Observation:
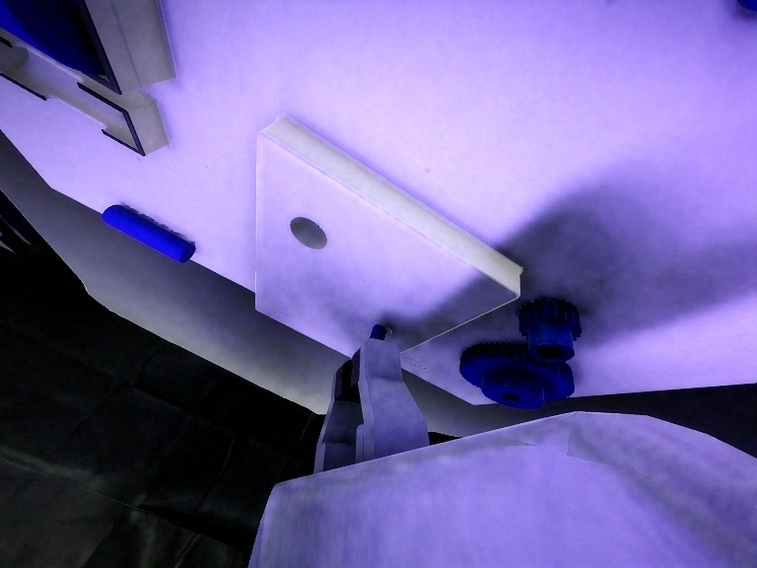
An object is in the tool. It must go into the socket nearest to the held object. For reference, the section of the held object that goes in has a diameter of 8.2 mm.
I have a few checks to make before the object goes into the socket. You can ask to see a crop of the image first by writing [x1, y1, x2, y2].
[330, 290, 430, 390]
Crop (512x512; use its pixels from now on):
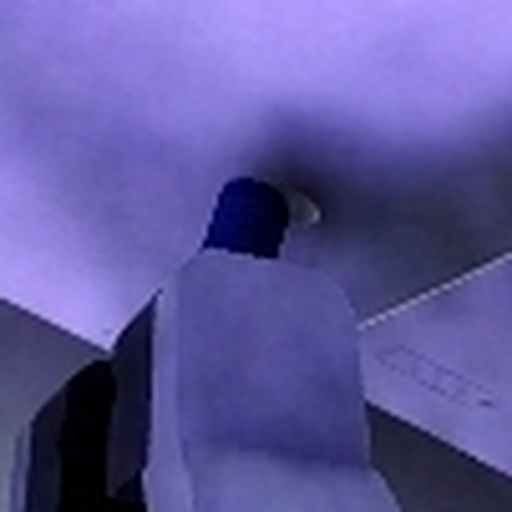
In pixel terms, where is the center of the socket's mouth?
[281, 204]
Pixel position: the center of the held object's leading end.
[256, 202]
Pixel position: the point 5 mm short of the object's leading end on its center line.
[244, 238]
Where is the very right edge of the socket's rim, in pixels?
[317, 218]
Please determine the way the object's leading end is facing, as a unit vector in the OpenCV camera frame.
[0.26, -0.64, 0.72]
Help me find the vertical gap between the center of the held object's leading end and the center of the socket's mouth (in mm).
3.6
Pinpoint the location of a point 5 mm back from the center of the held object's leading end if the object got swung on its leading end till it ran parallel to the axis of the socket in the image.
[241, 241]
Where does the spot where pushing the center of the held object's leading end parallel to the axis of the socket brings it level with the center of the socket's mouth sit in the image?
[266, 175]
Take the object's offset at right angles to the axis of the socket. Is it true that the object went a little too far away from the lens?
No
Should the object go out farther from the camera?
Yes
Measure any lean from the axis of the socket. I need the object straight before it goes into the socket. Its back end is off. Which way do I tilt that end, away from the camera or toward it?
Away from the camera.
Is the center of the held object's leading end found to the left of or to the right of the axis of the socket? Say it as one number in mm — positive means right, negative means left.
-2.8
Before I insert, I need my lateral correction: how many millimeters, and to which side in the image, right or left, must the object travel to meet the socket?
2.8 mm, right
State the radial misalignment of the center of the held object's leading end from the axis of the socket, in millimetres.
6.2
